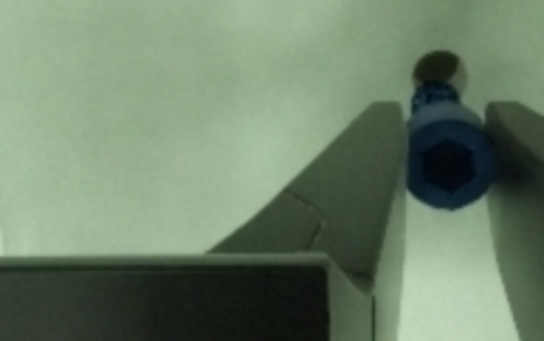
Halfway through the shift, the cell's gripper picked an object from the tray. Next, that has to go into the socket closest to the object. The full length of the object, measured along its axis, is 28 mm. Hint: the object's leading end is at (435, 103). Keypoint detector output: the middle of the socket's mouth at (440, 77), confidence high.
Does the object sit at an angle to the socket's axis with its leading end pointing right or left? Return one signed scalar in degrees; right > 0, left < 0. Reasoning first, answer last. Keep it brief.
Leading end at (435, 103)
20 mm back along its center line: (444, 145)
If it were straight, that would be at (447, 140)
The difference has a component of 3.2 px left
At about 7.43 px/mm, that's 3.2 / 7.43 = 0.4 mm
Its back end leans asin(0.4 / 20) = 1° that way, so its leading end points right
Answer: 1

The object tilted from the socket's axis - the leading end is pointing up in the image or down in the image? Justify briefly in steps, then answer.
Leading end at (435, 103)
20 mm back along its center line: (444, 145)
If it were straight, that would be at (447, 140)
The difference has a component of 4.7 px down in the image
At about 7.11 px/mm, that's 4.7 / 7.11 = 0.7 mm
Its back end leans asin(0.7 / 20) = 2° that way, so its leading end points up in the image
Answer: up

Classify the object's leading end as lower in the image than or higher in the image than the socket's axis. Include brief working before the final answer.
Leading end at (435, 103), socket at (440, 77)
Gap along the axis ≈ 4.1 mm
Pushed straight in, it lands at (433, 96)
Its miss has a component of 19.3 px down in the image
Scale that way ≈ 5.98 px/mm
Offset = 19.3 / 5.98 = 3.2 mm
Answer: lower
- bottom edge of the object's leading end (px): (434, 127)
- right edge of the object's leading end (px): (460, 103)
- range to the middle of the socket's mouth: 13.4 cm
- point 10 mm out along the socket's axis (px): (446, 92)
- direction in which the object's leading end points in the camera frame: [0.02, -0.26, 0.96]
